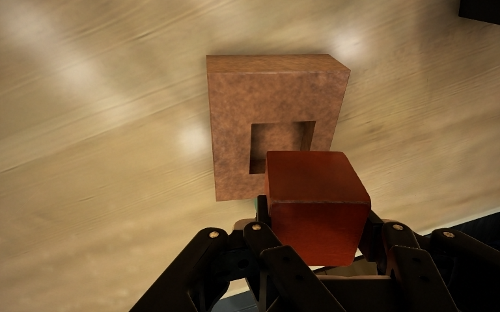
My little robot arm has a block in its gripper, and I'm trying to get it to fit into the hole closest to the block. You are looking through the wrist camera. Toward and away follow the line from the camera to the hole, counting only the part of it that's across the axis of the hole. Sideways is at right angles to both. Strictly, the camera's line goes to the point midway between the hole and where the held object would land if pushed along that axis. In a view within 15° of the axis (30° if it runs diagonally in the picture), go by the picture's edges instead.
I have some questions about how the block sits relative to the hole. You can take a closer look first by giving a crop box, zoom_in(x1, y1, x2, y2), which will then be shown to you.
zoom_in(190, 80, 420, 310)
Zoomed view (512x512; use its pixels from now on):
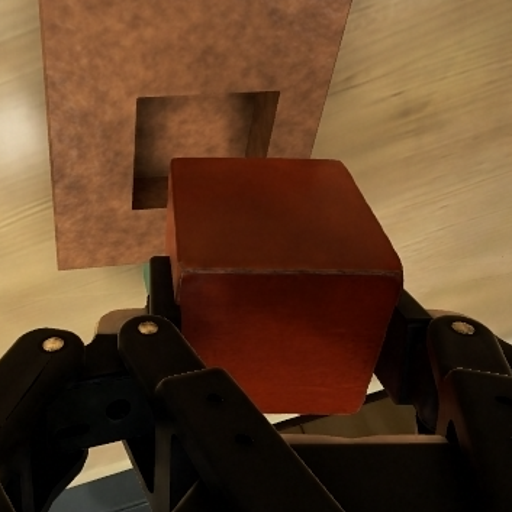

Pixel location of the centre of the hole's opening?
[202, 153]

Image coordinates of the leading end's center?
[246, 224]

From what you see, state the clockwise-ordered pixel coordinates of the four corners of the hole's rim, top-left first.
[136, 97], [280, 90], [257, 201], [131, 210]

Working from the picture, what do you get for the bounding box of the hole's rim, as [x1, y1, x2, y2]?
[131, 90, 280, 210]

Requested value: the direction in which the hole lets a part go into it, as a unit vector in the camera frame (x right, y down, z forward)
[-0.15, -0.60, 0.79]

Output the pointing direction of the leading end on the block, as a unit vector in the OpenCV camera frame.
[0.01, -0.52, 0.85]

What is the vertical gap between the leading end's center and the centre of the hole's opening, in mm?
42 mm

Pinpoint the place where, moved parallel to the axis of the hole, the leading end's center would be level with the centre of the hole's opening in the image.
[212, 150]

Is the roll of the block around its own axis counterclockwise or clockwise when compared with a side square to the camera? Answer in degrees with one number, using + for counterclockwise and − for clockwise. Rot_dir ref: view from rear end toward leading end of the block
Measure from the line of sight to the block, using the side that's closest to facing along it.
-18

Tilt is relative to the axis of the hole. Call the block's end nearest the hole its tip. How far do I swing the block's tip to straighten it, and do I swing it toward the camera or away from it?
9°, toward the camera

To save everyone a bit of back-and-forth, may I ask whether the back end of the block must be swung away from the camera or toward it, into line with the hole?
Away

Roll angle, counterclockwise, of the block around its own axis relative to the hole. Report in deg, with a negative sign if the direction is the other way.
+1

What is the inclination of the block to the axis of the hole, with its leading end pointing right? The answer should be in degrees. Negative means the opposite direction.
+6

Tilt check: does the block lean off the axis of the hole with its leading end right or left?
Right

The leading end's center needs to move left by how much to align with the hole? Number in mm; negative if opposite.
+4

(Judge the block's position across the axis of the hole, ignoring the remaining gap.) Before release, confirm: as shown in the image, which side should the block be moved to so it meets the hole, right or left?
Left
